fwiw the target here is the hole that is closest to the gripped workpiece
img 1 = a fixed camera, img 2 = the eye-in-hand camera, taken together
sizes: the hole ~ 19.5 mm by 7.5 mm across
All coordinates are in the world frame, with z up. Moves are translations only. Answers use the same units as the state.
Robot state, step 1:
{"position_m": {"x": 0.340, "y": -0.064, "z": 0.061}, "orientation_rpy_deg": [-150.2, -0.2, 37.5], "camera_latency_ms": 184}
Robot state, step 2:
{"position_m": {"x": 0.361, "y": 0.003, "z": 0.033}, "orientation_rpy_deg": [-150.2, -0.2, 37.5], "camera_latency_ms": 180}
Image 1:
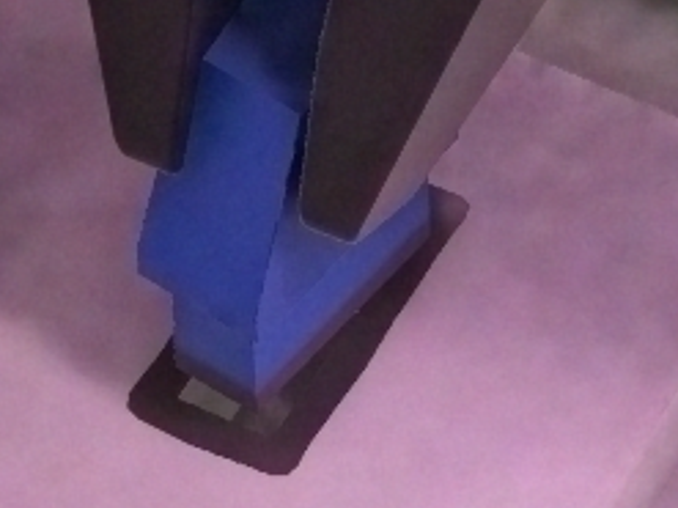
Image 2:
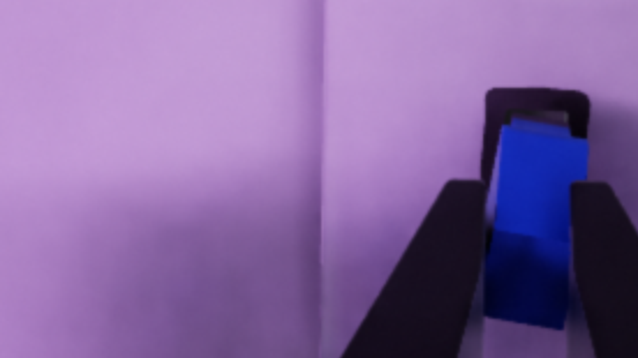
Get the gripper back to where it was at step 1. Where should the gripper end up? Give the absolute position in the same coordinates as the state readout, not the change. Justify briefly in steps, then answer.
Now at {"x": 0.361, "y": 0.003, "z": 0.033}
Move by {"x": -0.021, "y": -0.067, "z": 0.028}
x: 0.361 - 0.021 = 0.340
y: 0.003 - 0.067 = -0.064
z: 0.033 + 0.028 = 0.061
So: {"x": 0.340, "y": -0.064, "z": 0.061}
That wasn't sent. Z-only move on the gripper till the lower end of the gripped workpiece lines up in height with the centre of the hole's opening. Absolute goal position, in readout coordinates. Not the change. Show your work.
Now at {"x": 0.361, "y": 0.003, "z": 0.033}
Move by {"x": 0.000, "y": 0.000, "z": -0.002}
x: 0.361 + 0.000 = 0.361
y: 0.003 + 0.000 = 0.003
z: 0.033 - 0.002 = 0.031
So: {"x": 0.361, "y": 0.003, "z": 0.031}
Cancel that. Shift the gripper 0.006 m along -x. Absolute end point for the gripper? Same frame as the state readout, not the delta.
{"x": 0.355, "y": 0.003, "z": 0.033}
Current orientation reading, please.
[-150.2, -0.2, 37.5]
